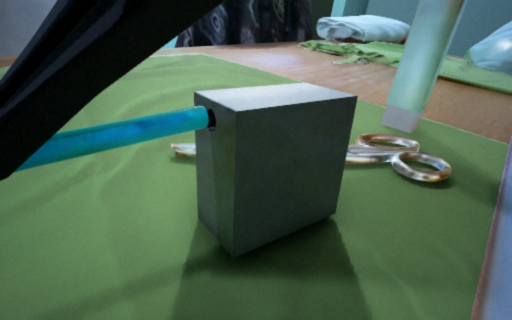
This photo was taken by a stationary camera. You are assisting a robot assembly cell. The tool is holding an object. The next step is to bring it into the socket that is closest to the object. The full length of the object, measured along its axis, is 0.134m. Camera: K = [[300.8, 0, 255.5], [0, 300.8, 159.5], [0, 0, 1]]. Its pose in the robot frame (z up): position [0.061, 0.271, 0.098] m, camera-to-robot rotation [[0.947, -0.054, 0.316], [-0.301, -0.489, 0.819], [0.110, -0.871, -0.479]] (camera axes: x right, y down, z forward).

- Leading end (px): (205, 116)
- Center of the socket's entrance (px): (211, 121)
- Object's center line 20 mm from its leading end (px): (145, 128)
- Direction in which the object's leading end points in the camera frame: [0.83, -0.27, 0.48]
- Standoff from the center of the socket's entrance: 3 mm
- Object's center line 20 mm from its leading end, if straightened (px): (145, 124)
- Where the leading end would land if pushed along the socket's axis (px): (212, 115)

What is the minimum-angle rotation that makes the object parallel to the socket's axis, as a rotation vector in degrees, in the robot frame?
[-2, 5, 1]

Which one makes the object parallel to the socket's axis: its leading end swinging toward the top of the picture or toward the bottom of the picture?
Down

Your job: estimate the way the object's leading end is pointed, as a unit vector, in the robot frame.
[0.96, 0.28, 0.09]

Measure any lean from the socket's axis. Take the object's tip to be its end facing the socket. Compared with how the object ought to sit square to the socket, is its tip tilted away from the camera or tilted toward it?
Toward it

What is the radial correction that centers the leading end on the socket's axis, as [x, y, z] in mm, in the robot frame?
[-0.2, 0.7, -2.5]

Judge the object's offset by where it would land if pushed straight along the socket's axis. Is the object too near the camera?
Yes

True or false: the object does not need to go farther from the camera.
False
